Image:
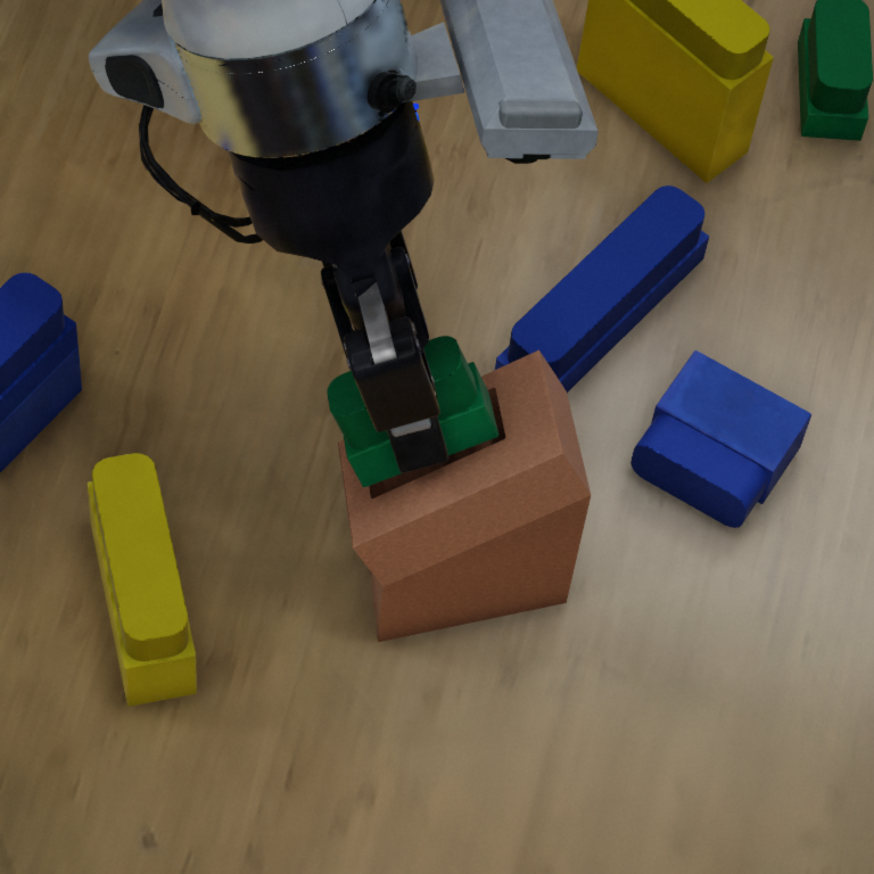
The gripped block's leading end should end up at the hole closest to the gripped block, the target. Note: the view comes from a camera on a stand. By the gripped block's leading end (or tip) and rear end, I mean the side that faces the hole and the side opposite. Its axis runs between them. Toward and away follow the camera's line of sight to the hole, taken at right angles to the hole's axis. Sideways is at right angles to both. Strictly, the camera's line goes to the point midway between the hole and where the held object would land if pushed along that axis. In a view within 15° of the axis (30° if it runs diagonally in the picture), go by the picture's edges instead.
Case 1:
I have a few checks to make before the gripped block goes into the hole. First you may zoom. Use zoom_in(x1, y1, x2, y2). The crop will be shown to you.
zoom_in(290, 310, 550, 570)
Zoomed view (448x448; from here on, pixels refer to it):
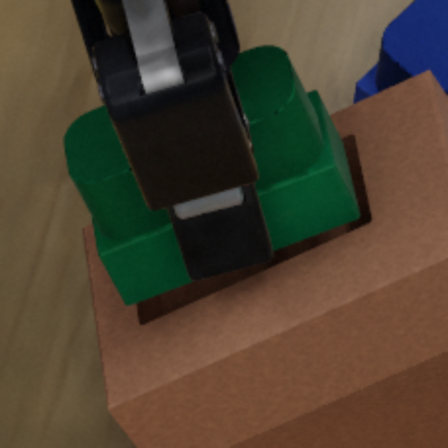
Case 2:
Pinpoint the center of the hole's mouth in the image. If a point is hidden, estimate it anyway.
(247, 229)
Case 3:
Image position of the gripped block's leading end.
(234, 223)
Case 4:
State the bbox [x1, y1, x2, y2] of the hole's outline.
[126, 132, 372, 326]
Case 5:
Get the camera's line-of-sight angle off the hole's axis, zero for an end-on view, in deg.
50°
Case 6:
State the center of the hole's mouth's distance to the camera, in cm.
116.8 cm
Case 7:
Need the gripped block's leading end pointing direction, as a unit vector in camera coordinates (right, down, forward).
[0.35, 0.69, 0.63]
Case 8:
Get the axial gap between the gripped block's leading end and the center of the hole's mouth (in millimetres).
4.4 mm
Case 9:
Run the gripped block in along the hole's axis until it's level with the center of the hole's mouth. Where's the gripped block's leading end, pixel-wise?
(242, 234)
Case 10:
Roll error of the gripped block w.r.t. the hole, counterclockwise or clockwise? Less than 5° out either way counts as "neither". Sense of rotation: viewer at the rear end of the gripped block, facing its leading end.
neither
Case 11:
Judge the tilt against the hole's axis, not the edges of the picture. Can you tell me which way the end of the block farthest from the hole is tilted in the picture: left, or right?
Right
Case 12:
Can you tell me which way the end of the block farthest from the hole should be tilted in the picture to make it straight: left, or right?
Left
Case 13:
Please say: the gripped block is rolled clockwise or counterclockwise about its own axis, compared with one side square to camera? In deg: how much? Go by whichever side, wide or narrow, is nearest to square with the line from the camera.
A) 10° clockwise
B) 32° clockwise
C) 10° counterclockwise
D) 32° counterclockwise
A
